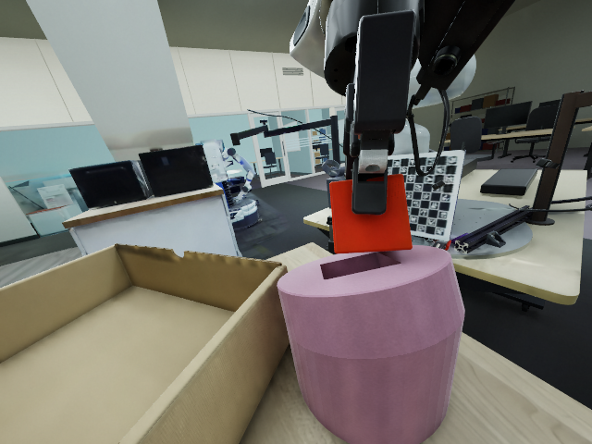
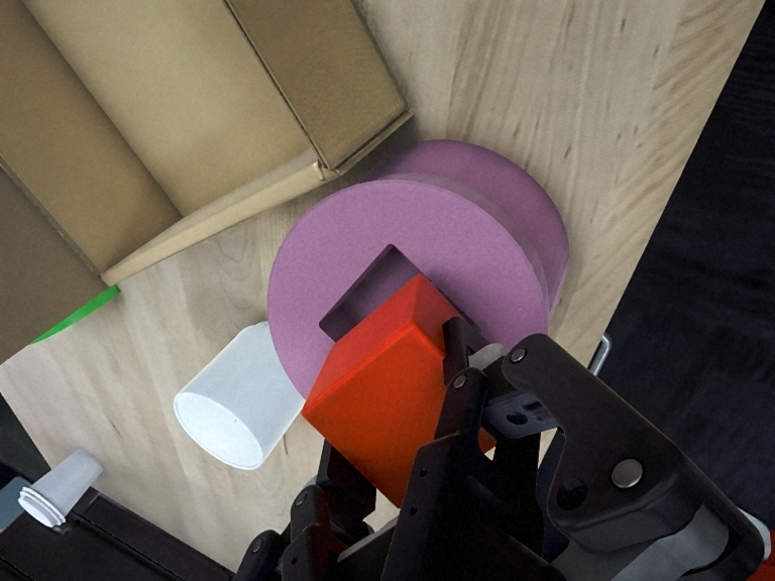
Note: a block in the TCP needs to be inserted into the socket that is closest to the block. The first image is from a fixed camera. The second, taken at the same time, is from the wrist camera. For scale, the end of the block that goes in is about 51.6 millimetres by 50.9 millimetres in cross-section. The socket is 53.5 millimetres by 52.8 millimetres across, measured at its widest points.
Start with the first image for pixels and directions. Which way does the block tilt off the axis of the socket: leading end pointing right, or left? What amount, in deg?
Left, 8°

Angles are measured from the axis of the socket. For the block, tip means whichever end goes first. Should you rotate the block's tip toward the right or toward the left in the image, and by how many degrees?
Toward the right, 8°

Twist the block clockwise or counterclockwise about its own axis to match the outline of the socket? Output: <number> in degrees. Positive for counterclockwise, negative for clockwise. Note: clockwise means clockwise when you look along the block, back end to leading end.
+7

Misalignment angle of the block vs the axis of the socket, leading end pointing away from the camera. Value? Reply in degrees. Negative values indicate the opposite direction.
-8

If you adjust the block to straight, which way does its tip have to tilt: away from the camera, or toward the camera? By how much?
Away from the camera, 8 degrees

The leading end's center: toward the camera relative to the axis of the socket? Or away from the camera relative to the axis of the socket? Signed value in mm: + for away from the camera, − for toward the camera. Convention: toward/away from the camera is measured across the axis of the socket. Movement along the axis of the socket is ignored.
+4.0

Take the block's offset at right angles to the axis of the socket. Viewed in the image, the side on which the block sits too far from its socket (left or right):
Right
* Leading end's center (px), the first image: (367,250)
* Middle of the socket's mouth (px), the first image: (354,263)
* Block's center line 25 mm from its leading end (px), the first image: (364,219)
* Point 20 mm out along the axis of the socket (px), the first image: (348,239)
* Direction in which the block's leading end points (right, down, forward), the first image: [0.07, 0.99, -0.12]
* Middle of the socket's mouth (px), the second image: (396,327)
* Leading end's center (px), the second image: (415,352)
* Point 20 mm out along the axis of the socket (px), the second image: (381,344)
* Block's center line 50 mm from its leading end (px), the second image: (406,418)
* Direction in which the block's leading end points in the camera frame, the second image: [0.11, -0.32, 0.94]
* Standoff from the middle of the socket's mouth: 7.6 mm
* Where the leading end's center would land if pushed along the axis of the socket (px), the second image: (420,345)
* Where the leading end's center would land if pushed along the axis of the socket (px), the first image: (369,260)
